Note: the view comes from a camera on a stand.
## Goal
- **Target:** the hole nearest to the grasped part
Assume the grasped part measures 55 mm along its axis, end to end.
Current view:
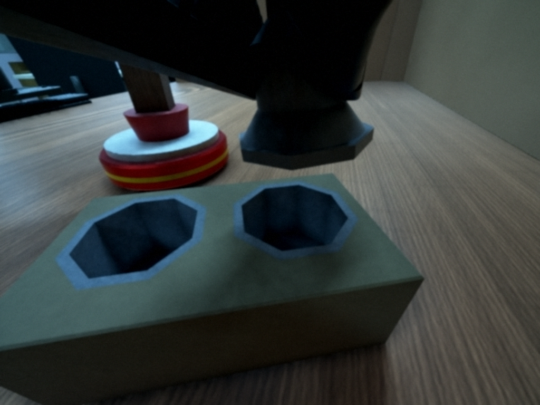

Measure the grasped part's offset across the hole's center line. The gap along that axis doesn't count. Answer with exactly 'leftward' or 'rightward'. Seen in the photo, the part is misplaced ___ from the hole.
rightward

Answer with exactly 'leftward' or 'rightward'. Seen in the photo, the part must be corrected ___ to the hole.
leftward

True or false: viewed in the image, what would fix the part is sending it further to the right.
False

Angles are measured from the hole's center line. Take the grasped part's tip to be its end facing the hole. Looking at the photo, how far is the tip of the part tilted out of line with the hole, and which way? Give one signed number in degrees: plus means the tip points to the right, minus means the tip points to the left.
5°

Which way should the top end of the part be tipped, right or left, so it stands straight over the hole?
It should be tipped right.

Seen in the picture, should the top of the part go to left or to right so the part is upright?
right

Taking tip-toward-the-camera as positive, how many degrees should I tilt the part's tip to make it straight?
-2 degrees

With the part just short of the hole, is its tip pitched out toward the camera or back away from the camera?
Out toward the camera

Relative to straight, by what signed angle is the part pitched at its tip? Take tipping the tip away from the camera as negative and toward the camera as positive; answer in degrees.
+2°
